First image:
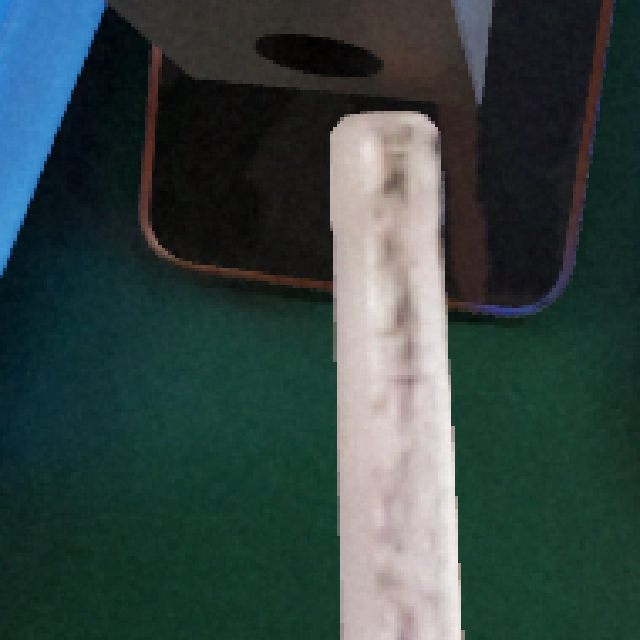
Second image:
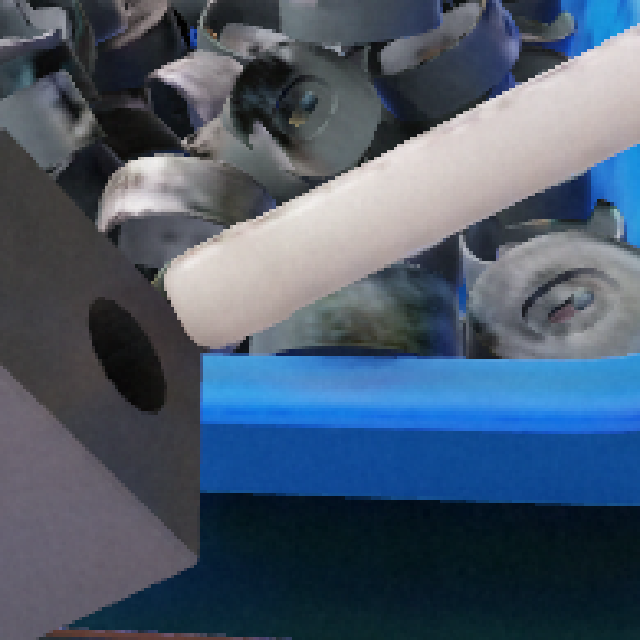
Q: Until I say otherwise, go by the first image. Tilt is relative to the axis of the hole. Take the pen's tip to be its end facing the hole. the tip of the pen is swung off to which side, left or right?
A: left
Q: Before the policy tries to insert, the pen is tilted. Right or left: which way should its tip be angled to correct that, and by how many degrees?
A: Right, 10.7 degrees
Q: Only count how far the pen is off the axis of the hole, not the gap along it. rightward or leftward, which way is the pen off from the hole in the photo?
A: rightward
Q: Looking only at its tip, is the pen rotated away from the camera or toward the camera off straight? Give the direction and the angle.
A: Toward the camera, 6.2°
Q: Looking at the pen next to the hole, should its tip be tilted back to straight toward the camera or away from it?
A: Its tip should be tilted back away from the camera.
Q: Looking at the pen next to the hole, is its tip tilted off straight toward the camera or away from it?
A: Its tip is tilted off toward the camera.
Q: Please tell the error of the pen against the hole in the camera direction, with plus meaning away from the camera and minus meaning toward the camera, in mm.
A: +1.0 mm
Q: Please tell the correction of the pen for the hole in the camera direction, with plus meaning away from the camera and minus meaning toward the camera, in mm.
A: -1.0 mm
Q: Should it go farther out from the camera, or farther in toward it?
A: Farther in toward the camera, 1.0 mm.
